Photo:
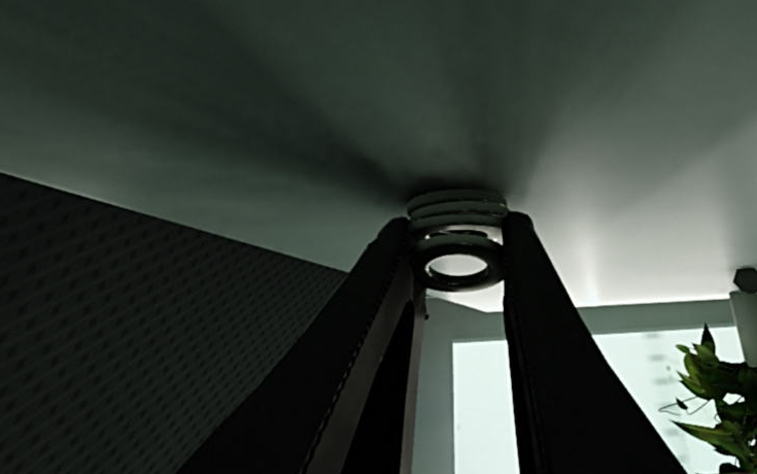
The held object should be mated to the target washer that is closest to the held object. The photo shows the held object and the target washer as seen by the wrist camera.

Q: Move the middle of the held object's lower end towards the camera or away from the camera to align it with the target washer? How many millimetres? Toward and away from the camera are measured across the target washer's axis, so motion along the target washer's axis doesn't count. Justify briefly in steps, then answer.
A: Leading end at [458, 261], target washer at [458, 237]
Gap along the axis ≈ 4.7 mm
Pushed straight on, it lands at [457, 236]
Its miss has a component of 0.7 px towards the camera
Scale that way ≈ 1.12 px/mm
Offset = 0.7 / 1.12 = 0.6 mm
Answer: away, 0.6 mm
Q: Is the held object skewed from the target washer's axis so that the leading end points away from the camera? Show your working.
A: If it were straight, the held object would be seen about 82° from end-on
It's seen about 62° from end-on
Its back end leans 82 - 62 = 20° towards the camera, so its leading end points away from the camera
Answer: yes
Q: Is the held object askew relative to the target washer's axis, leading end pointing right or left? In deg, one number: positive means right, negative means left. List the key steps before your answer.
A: Leading end at [458, 261]
10 mm back along its center line: [457, 316]
If it were straight, that would be at [459, 320]
The difference has a component of 2.4 px left
At about 5.92 px/mm, that's 2.4 / 5.92 = 0.4 mm
Its back end leans asin(0.4 / 10) = 2° that way, so its leading end points right
Answer: 2
